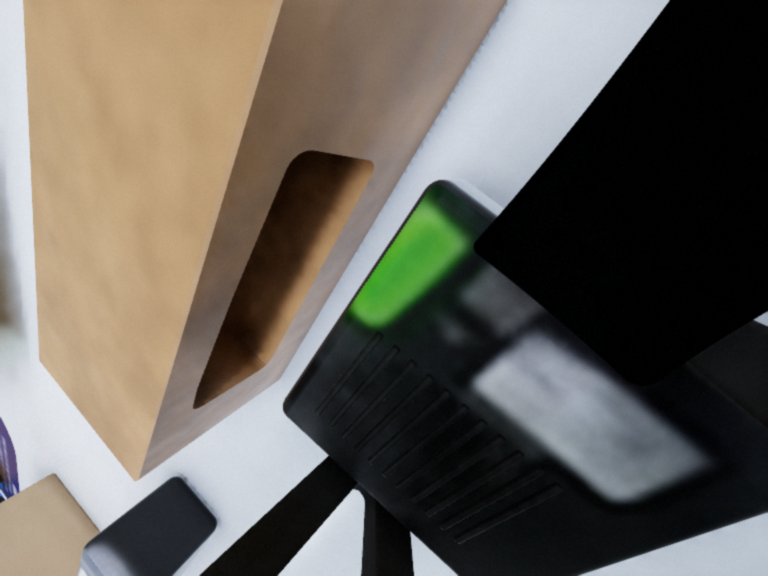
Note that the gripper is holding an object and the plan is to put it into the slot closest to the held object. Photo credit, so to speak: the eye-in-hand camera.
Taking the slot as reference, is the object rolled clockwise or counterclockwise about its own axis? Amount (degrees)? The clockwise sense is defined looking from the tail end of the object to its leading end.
0°
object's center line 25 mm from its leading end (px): (439, 373)
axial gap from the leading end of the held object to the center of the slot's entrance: 15.9 mm
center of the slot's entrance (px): (275, 299)
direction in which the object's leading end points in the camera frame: [-0.77, -0.63, 0.12]
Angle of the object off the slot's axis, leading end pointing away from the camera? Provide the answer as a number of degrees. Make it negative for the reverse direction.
-3
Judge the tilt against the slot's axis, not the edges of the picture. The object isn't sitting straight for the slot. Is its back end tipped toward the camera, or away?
Away
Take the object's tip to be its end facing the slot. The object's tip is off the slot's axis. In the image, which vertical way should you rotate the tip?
Up
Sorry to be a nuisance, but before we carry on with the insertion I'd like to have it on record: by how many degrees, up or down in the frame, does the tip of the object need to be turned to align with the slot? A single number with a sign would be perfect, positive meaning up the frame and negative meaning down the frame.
+2°
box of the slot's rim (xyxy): [186, 146, 379, 416]
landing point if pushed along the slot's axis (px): (309, 261)
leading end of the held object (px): (356, 303)
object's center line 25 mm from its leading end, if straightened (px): (437, 376)
